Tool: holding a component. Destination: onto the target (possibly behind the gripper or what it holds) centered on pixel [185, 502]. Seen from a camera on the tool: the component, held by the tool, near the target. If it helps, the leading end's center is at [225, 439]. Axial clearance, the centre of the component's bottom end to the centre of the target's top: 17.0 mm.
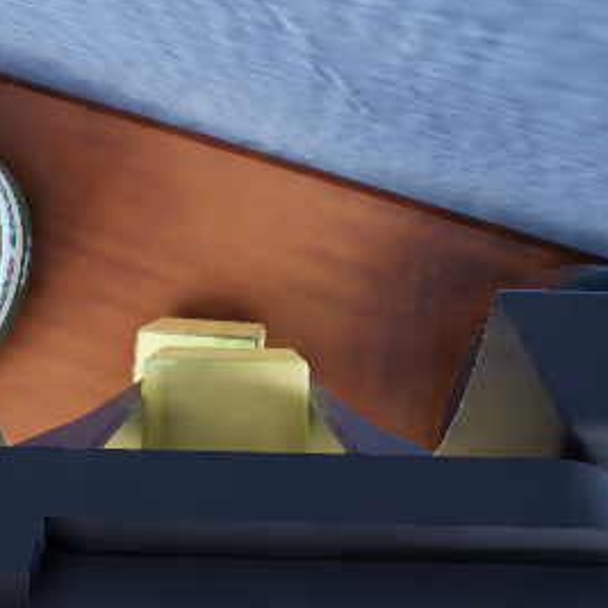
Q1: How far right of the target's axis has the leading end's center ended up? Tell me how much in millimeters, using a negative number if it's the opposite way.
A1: 10.3

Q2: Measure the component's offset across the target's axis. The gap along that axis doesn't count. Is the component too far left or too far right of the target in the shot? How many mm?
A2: Right, 10.3 mm

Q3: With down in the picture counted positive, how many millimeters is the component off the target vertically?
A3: -14.0 mm

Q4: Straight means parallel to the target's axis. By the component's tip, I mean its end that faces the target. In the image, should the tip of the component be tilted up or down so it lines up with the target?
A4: up

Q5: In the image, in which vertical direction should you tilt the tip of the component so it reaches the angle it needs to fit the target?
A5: Up

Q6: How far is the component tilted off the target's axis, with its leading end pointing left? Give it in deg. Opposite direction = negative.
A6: 5

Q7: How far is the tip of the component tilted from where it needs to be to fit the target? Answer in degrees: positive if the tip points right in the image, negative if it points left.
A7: -5°

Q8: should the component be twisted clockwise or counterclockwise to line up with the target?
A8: clockwise

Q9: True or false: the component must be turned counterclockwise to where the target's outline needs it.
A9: False

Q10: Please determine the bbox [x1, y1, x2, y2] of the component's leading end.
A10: [147, 345, 300, 545]

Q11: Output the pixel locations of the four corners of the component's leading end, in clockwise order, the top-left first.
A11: [159, 345], [294, 346], [300, 544], [147, 545]

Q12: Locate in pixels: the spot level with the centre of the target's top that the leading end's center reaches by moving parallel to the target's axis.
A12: [233, 420]

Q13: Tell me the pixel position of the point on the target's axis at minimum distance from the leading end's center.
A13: [171, 531]

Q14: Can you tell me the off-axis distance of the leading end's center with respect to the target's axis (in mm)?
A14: 17.4 mm

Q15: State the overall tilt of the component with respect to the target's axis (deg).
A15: 6 degrees
